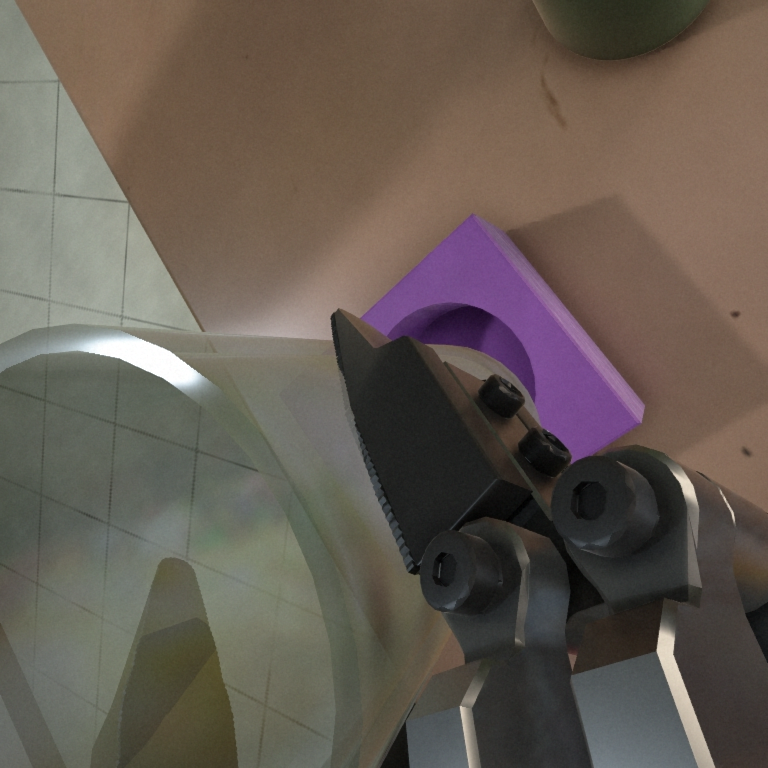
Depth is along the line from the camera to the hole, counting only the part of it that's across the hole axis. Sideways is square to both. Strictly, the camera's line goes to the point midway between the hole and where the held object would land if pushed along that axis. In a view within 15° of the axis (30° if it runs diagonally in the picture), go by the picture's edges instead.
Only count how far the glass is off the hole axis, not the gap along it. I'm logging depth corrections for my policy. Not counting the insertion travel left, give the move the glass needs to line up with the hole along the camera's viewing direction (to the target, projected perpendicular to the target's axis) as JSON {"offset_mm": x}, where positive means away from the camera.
{"offset_mm": 5.2}

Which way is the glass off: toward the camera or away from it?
Toward the camera, 5.2 mm.

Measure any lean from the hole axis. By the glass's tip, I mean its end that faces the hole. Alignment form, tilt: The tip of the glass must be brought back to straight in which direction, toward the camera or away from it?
The tip must be brought back 2° toward the camera.

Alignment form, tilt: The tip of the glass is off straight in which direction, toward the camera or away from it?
The tip is off straight by 2° away from the camera.

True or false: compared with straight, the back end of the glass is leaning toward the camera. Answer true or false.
true

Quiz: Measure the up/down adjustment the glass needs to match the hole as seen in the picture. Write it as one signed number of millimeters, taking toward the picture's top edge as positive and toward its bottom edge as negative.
+16.2 mm

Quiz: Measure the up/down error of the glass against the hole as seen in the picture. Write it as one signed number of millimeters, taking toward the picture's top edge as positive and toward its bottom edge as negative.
-16.2 mm
